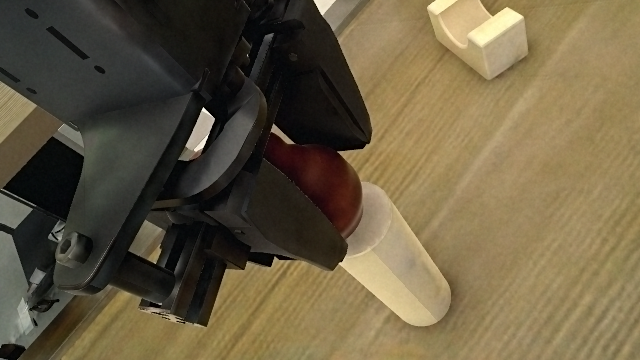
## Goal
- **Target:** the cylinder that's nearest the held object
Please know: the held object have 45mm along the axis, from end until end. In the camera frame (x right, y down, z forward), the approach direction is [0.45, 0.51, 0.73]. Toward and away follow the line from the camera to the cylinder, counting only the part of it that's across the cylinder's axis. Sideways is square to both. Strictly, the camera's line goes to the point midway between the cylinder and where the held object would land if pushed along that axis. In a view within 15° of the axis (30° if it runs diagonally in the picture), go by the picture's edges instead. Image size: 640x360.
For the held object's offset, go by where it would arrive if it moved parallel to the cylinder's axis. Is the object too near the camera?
No
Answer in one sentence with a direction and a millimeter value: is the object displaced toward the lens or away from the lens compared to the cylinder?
It is displaced 5 mm away from the lens.
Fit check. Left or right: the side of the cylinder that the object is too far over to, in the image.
Left
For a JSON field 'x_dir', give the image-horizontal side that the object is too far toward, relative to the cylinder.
left
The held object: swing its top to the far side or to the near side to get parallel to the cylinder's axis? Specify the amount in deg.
0°
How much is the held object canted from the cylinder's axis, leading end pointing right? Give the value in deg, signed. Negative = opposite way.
0
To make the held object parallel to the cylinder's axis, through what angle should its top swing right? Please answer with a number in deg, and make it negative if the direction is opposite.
0
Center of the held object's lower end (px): [329, 213]
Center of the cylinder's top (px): [350, 216]
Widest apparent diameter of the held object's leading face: 75 px
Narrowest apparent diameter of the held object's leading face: 58 px
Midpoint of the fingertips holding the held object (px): [326, 196]
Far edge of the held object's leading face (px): [311, 193]
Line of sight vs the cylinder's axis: 37°
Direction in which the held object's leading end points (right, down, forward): [0.46, 0.51, 0.72]
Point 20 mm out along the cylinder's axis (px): [324, 187]
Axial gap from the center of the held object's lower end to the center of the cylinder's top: 3 mm
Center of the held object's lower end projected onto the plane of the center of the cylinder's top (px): [333, 217]
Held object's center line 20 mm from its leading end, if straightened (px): [302, 184]
